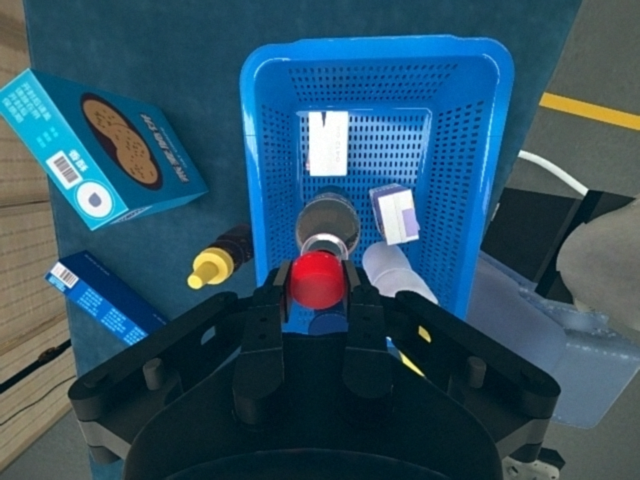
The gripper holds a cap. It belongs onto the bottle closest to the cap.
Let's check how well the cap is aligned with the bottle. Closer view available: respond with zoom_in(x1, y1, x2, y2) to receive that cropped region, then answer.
zoom_in(270, 220, 370, 320)
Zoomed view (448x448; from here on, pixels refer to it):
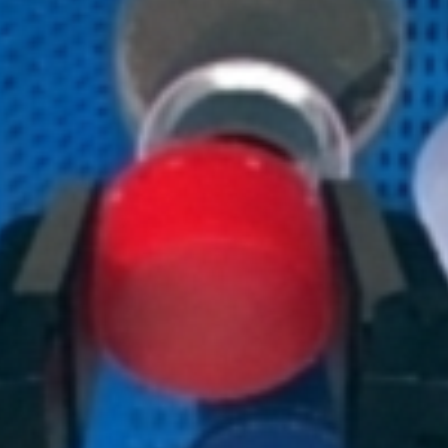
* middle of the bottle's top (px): (237, 205)
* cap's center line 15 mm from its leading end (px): (212, 311)
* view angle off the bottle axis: 24 deg
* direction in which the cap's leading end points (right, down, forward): [-0.01, -0.54, 0.84]
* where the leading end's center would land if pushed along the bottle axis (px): (217, 205)
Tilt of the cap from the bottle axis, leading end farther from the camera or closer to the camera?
closer
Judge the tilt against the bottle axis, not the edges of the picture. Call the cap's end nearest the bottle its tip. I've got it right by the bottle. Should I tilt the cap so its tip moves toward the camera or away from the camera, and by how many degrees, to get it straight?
Tip away from the camera, 14°
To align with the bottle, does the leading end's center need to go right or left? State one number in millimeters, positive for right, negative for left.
2.8
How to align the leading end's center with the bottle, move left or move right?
right
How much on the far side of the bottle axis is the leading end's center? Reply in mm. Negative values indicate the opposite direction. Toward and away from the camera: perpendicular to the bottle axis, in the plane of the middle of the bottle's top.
0.6
